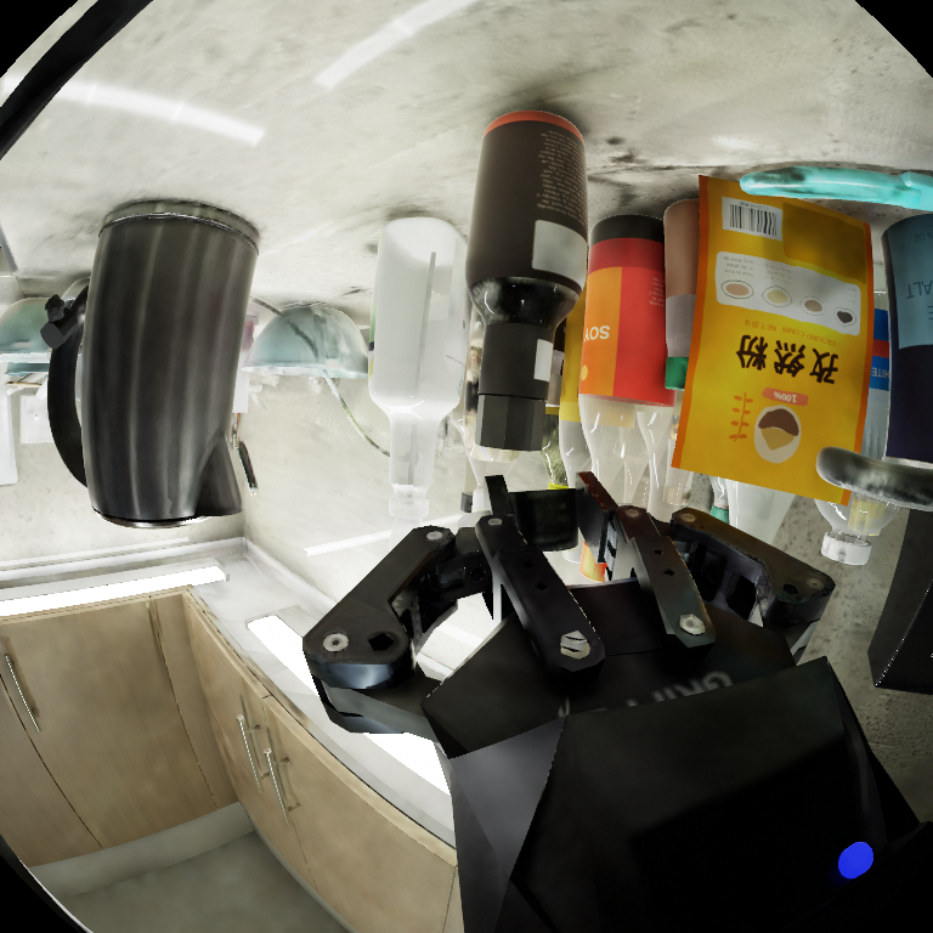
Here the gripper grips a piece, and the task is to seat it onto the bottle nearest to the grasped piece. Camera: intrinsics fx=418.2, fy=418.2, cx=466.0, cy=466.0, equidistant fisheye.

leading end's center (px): [537, 490]
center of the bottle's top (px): [507, 447]
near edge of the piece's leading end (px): [537, 490]
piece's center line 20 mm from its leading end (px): [539, 538]
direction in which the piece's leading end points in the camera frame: [-0.06, -1.00, 0.08]
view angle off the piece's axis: 89°
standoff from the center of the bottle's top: 16.6 mm
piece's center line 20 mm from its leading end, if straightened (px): [531, 536]
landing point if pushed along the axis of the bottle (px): [541, 451]
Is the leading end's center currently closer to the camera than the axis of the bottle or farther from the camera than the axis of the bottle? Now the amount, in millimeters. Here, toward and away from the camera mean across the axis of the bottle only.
Hard to tell from this view: somewhere between 10.0 mm closer and 13.0 mm farther. I'd look again from closer, or from another side.
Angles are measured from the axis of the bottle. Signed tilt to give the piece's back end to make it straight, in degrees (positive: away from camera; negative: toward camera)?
+11°
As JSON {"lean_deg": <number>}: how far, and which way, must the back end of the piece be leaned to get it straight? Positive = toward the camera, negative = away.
{"lean_deg": -11}
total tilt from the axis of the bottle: 15°
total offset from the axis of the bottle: 14.7 mm
